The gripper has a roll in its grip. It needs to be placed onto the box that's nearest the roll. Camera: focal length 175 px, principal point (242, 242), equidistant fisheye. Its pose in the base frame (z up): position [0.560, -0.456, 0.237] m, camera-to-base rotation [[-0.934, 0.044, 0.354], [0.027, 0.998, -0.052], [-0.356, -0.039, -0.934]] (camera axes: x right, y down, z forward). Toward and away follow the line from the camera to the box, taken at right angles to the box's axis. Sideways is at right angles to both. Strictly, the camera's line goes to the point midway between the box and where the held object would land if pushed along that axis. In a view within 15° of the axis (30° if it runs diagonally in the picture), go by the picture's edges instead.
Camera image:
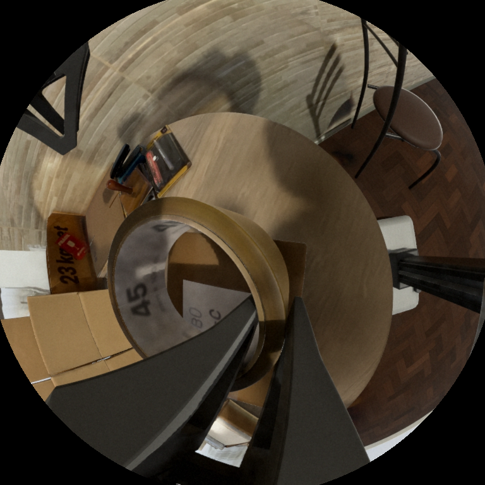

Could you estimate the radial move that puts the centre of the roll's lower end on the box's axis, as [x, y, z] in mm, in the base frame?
[7.0, 41.8, 0.0]
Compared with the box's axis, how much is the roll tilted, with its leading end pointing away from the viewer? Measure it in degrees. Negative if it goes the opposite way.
0.7
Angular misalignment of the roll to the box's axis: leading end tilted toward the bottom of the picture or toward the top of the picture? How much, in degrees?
7.7° up
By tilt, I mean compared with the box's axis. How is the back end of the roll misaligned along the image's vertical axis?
Tilted down
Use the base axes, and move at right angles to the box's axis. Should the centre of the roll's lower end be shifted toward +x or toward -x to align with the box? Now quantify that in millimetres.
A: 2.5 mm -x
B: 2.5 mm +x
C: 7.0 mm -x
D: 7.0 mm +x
D
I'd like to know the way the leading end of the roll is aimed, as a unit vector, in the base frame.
[0.09, -0.10, -0.99]
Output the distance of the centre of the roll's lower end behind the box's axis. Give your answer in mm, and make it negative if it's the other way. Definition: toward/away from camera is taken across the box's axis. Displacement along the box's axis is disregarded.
-29.5
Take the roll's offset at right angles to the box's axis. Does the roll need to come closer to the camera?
No.
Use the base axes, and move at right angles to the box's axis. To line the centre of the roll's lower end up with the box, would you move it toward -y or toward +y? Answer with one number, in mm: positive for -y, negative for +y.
-41.8
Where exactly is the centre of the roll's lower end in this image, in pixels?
(211, 285)
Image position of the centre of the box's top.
(217, 333)
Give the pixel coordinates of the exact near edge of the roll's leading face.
(272, 239)
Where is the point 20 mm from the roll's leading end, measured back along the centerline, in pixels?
(195, 295)
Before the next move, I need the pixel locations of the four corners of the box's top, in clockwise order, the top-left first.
(169, 232), (305, 244), (269, 411), (170, 371)
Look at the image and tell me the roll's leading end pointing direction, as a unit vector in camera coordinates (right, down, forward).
[0.27, -0.06, 0.96]
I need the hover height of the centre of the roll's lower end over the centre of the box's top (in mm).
15.5
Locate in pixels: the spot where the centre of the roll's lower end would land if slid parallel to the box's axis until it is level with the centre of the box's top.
(223, 281)
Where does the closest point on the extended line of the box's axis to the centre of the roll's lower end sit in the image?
(207, 341)
